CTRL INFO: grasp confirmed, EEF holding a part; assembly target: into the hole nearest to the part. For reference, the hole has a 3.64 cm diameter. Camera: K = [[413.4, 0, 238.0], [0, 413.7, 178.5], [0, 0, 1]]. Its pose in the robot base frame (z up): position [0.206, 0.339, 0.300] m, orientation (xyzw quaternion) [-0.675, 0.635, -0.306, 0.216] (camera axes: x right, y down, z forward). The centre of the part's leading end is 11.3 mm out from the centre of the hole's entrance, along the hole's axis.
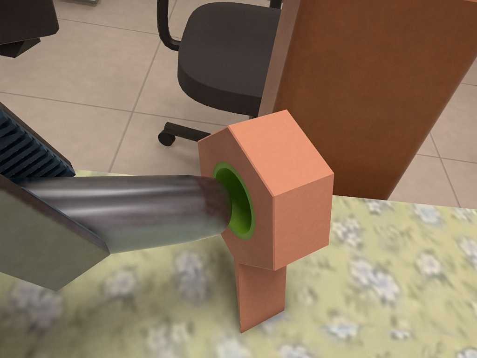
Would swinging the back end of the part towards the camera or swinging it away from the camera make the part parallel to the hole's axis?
away
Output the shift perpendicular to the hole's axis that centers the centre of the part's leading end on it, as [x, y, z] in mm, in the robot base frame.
[0.3, 0.2, -1.9]
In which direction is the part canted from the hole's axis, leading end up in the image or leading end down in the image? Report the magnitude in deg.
down, 12°
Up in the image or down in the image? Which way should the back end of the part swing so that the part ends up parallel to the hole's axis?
down
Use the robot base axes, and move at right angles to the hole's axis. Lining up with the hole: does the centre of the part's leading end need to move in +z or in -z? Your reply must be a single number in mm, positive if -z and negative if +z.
2
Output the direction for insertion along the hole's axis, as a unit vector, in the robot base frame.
[0.52, -0.85, 0.00]
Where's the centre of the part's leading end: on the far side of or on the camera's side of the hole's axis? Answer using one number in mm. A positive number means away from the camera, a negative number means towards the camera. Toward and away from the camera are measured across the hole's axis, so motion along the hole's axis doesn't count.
-2
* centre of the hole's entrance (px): (232, 201)
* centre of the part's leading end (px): (214, 206)
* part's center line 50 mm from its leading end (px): (121, 213)
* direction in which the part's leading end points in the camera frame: [0.75, -0.02, 0.67]
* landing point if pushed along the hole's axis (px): (233, 199)
